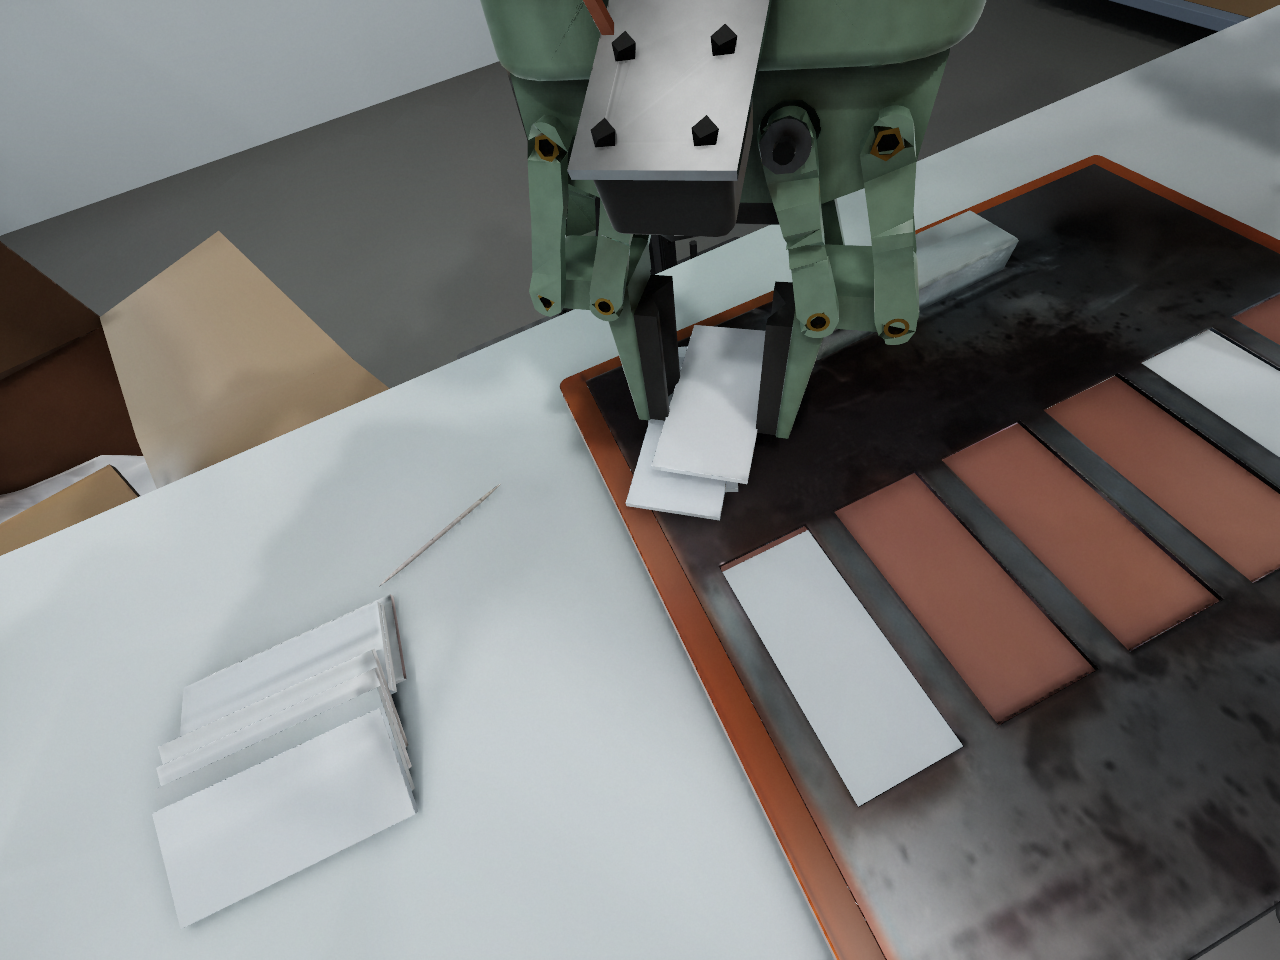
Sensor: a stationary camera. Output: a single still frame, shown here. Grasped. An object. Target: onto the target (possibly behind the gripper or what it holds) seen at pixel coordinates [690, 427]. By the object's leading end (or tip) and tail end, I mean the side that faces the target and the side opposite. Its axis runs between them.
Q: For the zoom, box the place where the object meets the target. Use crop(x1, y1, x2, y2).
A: crop(540, 200, 870, 530)
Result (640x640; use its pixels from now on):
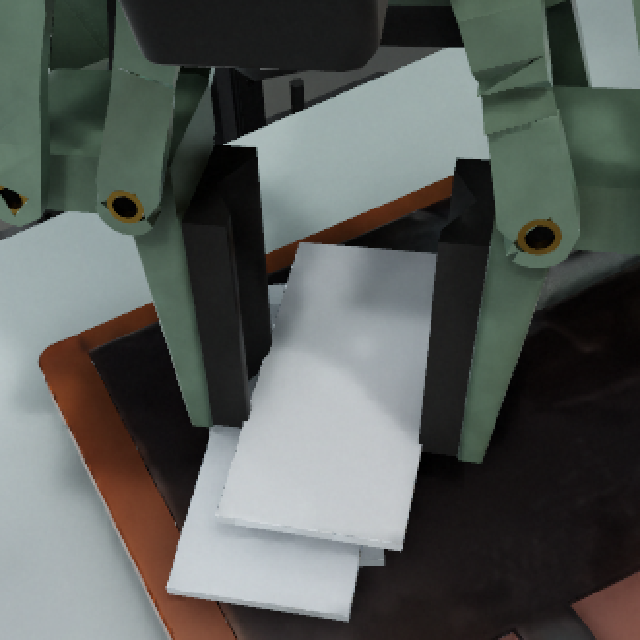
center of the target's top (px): x=292, y=441
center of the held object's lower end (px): x=345, y=383
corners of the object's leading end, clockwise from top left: x=299, y=249, x=457, y=263, x=402, y=551, x=216, y=521
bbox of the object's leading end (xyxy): [216, 249, 457, 551]
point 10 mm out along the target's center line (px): x=290, y=411
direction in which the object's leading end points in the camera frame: [0.13, 0.52, 0.84]
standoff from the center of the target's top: 6 mm
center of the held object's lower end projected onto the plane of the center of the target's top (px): x=345, y=400
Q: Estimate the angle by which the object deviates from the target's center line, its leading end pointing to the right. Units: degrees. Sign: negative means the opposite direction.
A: 0
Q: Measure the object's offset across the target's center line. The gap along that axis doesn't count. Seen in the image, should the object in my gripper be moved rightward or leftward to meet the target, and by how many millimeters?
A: Leftward, 11 mm
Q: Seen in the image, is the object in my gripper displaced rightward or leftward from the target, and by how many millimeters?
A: Rightward, 11 mm
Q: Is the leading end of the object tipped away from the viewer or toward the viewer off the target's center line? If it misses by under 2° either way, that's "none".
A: none
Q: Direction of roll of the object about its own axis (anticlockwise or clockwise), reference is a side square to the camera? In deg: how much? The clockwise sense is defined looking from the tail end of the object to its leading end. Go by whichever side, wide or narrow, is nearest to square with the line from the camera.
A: clockwise, 11°
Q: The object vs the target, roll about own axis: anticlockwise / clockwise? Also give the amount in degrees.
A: clockwise, 1°
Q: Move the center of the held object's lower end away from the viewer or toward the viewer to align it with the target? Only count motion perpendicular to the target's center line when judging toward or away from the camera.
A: toward
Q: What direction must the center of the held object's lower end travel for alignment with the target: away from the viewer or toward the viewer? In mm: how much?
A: toward, 10 mm
